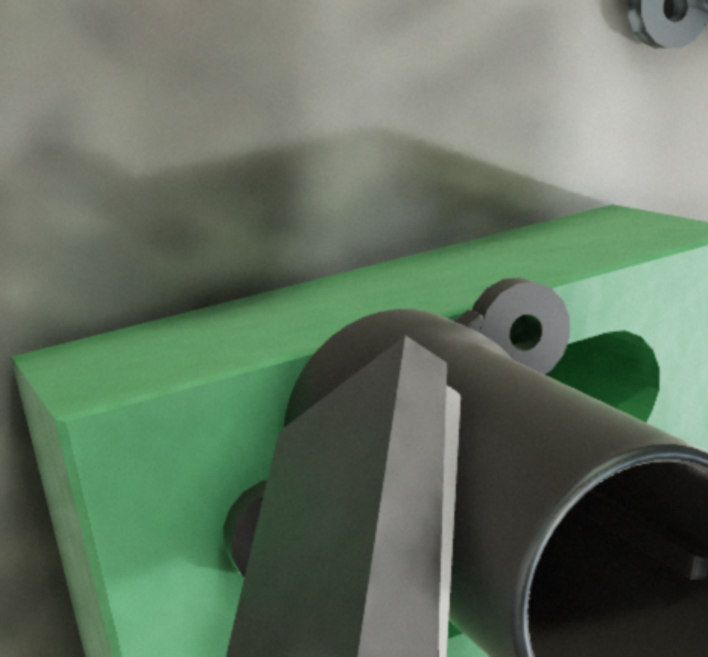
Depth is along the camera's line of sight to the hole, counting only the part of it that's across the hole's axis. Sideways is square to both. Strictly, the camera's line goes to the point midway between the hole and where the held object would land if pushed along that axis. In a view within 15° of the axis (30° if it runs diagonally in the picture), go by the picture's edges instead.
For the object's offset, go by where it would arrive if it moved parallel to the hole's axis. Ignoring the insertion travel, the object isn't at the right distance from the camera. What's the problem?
It's too close to the camera.
